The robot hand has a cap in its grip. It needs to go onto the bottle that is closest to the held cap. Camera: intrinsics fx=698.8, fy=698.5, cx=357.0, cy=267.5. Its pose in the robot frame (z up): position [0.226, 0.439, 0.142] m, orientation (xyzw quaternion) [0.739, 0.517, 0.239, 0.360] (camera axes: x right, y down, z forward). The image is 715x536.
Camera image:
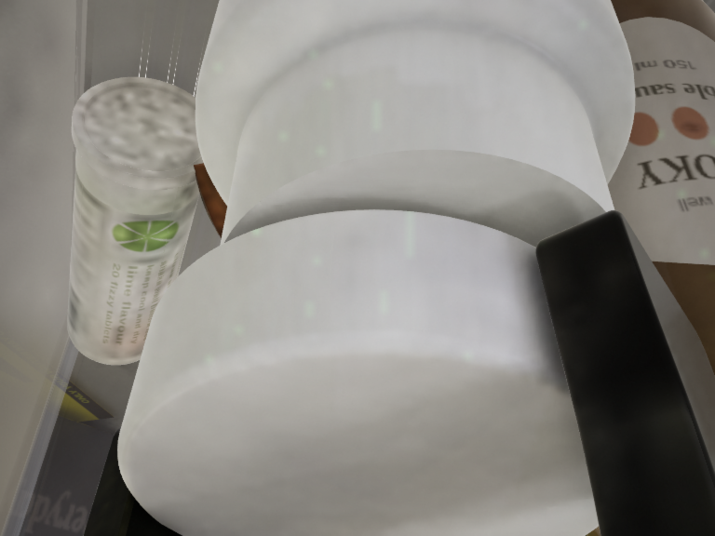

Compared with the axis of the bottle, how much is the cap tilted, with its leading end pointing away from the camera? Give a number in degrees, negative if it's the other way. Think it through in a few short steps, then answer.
If it were straight, the cap would be seen about 60° from end-on
It's seen about 56° from end-on
Its rear end leans 60 - 56 = 4° closer to the camera, so its leading end points farther from the camera
=> 4

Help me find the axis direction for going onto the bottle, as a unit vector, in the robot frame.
[0.00, 0.00, -1.00]

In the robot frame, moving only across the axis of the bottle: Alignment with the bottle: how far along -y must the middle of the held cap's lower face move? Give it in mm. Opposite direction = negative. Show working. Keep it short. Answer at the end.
Move right ≈ 4.4 mm, along [0.30, 0.95, 0.00]
Move farther from the camera ≈ -6.6 mm, along [0.95, -0.30, 0.00]
y: 4.4 × 0.95 + -6.6 × -0.3 = 6.2 mm
=> -6.2

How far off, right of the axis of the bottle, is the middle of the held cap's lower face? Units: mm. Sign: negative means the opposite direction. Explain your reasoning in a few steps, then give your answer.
Leading end at [376, 372], bottle at [418, 302]
Gap along the axis ≈ 4.2 mm
Pushed straight on, it lands at [376, 338]
Its miss has a component of 42.1 px left
Scale that way ≈ 9.56 px/mm
Offset = 42.1 / 9.56 = 4.4 mm
=> -4.4

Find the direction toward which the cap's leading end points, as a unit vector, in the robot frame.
[0.07, -0.02, -1.00]

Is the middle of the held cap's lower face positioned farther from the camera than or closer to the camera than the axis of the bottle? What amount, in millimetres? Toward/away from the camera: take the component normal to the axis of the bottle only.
farther, 6.6 mm
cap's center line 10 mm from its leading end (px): [375, 460]
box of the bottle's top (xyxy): [215, 150, 626, 398]
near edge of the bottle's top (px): [421, 148]
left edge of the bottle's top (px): [217, 305]
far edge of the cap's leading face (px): [382, 476]
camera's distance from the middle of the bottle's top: 7.1 cm
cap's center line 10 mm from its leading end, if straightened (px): [376, 463]
